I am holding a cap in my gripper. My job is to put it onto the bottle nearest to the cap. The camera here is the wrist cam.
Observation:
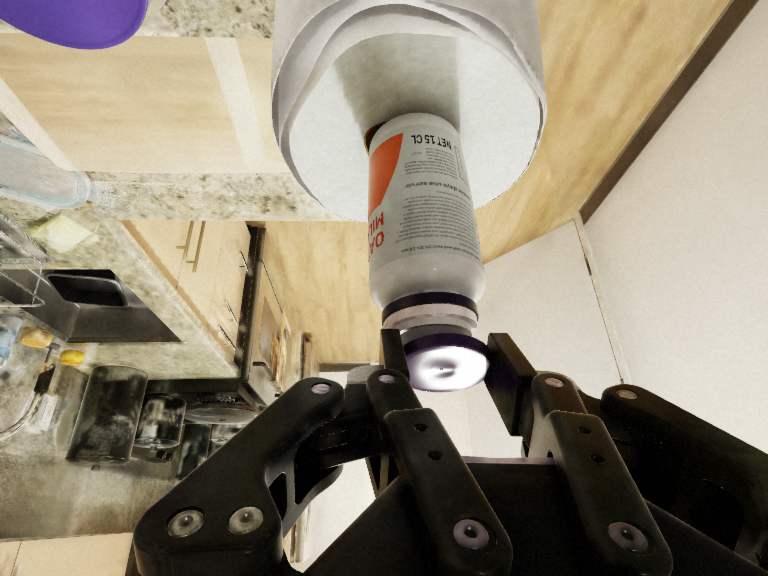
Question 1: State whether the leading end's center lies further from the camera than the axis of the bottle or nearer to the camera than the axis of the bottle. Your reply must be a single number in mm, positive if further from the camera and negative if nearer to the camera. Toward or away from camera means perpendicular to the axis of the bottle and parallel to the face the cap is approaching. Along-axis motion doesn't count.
2.2
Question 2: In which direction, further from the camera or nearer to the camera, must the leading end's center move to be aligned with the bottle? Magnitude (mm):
2.2 mm nearer
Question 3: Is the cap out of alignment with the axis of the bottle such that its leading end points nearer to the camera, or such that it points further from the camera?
further
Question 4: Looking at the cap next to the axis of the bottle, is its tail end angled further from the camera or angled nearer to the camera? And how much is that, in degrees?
12 degrees nearer
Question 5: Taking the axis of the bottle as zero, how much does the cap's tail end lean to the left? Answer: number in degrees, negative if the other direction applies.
0
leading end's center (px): x=442, y=359
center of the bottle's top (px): x=431, y=339
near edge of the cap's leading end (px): x=440, y=332
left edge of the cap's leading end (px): x=394, y=363
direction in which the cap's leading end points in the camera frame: [0.00, -0.77, 0.64]
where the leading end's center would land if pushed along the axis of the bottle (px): x=440, y=340
